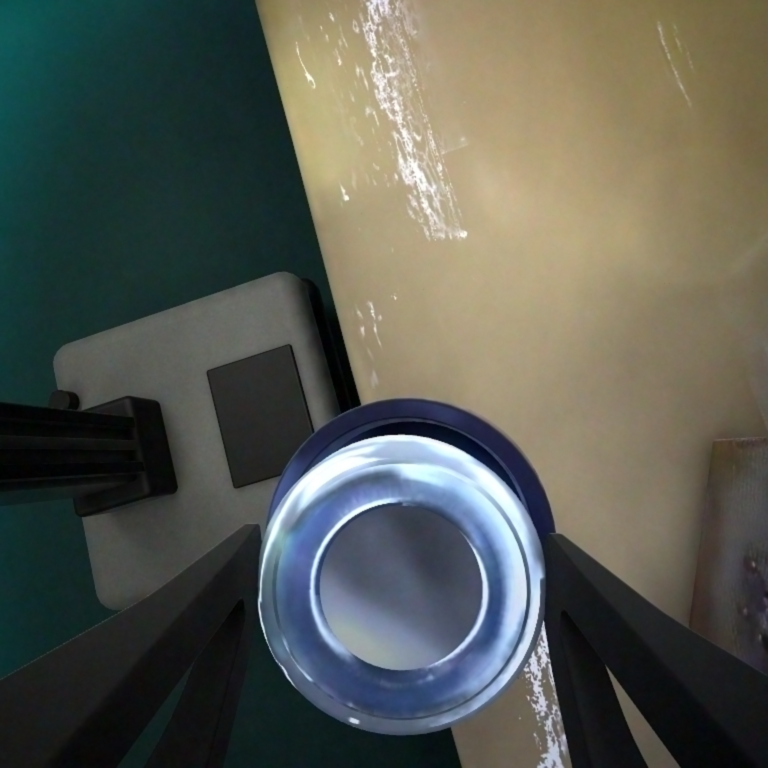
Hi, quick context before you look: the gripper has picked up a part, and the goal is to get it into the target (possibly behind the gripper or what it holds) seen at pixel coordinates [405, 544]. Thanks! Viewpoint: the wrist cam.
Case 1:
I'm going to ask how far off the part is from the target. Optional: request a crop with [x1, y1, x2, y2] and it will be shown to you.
[150, 280, 620, 750]
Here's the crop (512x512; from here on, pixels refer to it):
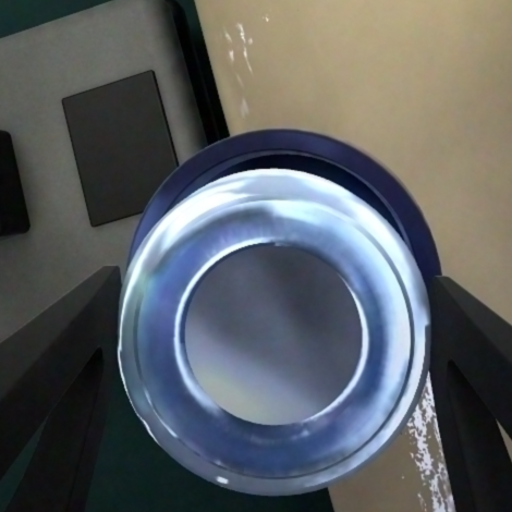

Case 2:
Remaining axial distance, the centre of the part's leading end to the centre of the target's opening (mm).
Can't tell exactly from nearly end-on: roughly 6 to 21 mm. A side view would settle it.
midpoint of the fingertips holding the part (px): (273, 295)
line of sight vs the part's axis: 16.1°

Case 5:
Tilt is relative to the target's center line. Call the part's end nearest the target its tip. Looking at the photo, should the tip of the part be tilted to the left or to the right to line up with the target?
To the right.

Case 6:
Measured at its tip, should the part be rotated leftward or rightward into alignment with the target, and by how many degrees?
Rightward, 7.4°
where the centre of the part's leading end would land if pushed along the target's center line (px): (277, 304)

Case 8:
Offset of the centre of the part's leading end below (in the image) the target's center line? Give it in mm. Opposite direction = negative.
3.5
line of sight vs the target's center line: 11.3°

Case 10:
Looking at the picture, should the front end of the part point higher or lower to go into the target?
lower

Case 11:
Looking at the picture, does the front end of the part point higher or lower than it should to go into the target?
higher
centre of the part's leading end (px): (272, 312)
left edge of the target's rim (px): (143, 285)
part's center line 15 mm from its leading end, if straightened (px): (262, 328)
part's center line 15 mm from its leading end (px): (273, 336)
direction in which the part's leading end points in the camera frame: [0.02, 0.04, 1.00]
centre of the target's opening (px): (277, 288)
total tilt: 8.9°
